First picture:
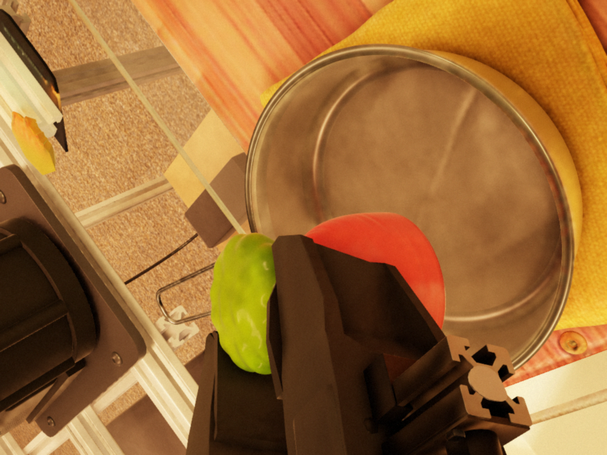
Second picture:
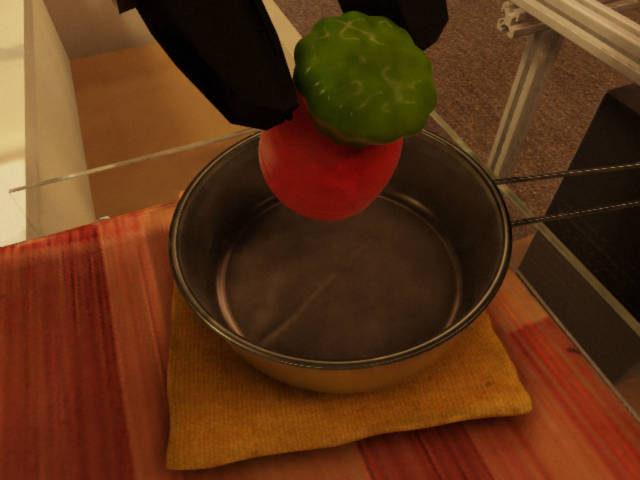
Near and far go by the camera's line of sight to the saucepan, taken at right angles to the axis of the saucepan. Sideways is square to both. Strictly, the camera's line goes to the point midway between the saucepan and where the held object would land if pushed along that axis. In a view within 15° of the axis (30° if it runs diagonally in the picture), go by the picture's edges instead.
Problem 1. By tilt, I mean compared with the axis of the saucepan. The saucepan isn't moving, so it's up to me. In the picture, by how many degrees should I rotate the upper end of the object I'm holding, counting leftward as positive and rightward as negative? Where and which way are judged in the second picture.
14°
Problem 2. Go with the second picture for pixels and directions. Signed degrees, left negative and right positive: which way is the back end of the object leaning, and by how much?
+14°
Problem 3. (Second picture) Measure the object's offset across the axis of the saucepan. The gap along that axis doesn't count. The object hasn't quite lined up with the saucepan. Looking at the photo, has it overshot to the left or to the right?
It has overshot to the left.
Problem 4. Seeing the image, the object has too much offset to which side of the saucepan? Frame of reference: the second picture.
The left
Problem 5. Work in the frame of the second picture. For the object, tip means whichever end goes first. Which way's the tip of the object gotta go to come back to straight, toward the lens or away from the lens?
Toward
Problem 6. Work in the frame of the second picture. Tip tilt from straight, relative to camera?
22° away from the camera.
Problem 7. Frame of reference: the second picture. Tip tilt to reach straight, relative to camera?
22° toward the camera.
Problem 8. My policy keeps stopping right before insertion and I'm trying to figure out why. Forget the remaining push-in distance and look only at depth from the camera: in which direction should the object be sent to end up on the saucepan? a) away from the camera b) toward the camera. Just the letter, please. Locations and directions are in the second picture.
b
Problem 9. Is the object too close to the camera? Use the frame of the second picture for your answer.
No.
